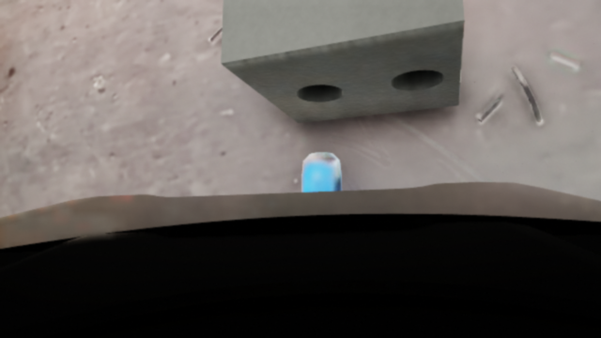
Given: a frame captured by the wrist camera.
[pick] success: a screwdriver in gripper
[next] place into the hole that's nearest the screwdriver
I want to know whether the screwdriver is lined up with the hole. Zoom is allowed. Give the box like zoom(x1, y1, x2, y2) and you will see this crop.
zoom(250, 60, 440, 250)
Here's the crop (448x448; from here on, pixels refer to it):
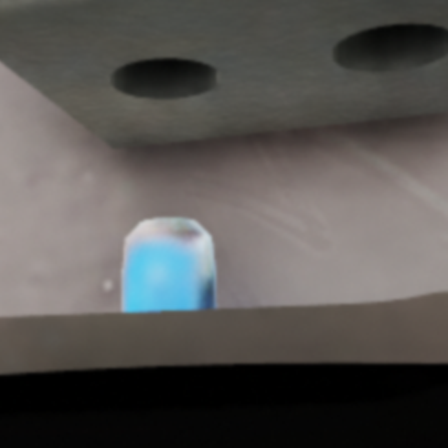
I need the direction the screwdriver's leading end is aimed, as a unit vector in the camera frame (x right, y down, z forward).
[0.00, -0.99, 0.16]
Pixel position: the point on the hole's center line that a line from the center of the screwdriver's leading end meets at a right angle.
(166, 222)
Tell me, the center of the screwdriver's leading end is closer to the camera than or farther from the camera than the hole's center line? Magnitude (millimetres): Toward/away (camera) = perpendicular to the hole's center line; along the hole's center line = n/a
Closer, 2.1 mm
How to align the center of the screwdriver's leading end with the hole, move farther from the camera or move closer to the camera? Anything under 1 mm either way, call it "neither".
Farther
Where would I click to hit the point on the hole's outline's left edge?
(109, 81)
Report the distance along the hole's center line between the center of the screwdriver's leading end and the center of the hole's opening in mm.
23.9 mm
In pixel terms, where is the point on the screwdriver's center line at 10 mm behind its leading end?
(169, 283)
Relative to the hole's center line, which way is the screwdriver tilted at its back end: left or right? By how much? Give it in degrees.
Right, 0.1 degrees
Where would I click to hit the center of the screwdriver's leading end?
(168, 219)
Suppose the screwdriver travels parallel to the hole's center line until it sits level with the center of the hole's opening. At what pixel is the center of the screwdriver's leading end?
(166, 75)
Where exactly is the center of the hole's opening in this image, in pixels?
(165, 79)
